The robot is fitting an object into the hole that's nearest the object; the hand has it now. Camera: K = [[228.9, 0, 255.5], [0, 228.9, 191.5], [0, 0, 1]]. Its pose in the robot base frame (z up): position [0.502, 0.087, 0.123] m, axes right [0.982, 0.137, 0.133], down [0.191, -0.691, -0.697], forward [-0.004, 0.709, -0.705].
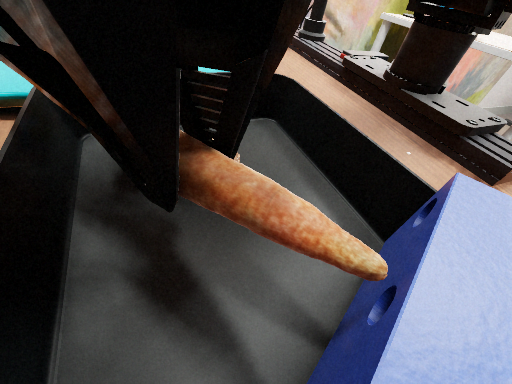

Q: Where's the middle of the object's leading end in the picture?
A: (387, 275)

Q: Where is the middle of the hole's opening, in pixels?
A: (381, 304)

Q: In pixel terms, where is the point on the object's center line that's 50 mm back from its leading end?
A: (246, 199)

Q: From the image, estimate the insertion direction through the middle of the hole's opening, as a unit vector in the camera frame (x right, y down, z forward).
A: [0.75, 0.53, -0.39]

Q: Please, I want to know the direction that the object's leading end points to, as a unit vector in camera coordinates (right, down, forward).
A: [0.82, 0.42, -0.38]

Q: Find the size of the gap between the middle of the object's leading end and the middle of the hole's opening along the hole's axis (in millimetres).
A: 3.2 mm

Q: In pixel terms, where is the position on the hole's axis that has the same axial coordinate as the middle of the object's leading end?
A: (371, 297)

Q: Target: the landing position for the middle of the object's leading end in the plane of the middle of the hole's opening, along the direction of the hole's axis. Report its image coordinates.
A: (398, 283)

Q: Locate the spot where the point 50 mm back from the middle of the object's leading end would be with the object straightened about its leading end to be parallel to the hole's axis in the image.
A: (256, 184)

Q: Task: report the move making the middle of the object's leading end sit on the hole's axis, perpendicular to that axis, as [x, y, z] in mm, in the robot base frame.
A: [-2.8, -4.4, -6.1]

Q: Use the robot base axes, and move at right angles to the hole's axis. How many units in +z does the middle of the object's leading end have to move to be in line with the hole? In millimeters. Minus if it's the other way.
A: -6.1

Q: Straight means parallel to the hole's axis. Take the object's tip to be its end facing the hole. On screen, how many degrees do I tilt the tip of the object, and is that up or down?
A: 8°, down

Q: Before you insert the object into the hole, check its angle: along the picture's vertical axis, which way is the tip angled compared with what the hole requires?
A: Up

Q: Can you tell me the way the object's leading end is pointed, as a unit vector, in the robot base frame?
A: [0.89, -0.45, 0.09]

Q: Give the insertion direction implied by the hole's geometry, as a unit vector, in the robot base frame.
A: [0.84, -0.54, 0.00]

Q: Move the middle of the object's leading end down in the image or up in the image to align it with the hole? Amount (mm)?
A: down, 7.9 mm
